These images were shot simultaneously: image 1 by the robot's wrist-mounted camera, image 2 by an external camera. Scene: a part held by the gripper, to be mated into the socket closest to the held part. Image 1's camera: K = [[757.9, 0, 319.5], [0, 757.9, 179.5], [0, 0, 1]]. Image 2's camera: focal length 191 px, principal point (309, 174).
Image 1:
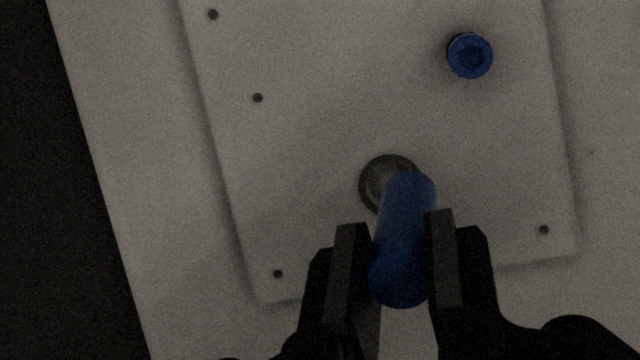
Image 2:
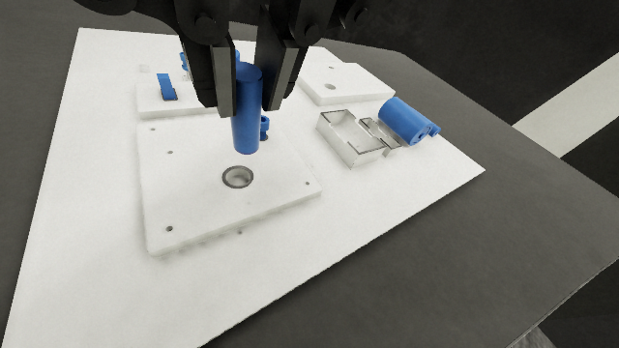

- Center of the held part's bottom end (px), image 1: (409, 194)

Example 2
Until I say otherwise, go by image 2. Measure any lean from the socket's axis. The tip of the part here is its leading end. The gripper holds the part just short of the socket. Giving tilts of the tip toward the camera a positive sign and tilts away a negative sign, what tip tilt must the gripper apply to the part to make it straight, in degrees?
+8°
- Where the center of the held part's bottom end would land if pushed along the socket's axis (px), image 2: (247, 171)
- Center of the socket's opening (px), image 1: (391, 186)
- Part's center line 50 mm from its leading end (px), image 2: (245, 71)
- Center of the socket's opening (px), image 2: (238, 176)
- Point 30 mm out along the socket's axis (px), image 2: (235, 145)
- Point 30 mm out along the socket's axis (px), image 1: (386, 212)
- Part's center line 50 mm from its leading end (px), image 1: (402, 279)
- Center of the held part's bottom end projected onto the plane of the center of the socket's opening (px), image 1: (411, 174)
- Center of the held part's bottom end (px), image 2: (246, 145)

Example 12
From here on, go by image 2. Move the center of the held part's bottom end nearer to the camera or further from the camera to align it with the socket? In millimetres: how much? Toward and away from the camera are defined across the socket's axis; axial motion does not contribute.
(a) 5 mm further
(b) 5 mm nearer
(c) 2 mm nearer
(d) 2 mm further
b

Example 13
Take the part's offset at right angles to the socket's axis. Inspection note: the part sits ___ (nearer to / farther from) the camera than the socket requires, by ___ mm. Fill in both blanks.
Farther from, 5 mm

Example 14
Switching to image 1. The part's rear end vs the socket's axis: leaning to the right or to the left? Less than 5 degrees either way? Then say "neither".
neither

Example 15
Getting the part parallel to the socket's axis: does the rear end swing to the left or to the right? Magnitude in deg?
0 degrees

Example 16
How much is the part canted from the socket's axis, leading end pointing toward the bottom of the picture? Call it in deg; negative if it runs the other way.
-8

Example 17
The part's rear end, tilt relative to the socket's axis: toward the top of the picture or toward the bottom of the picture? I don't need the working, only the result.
Down
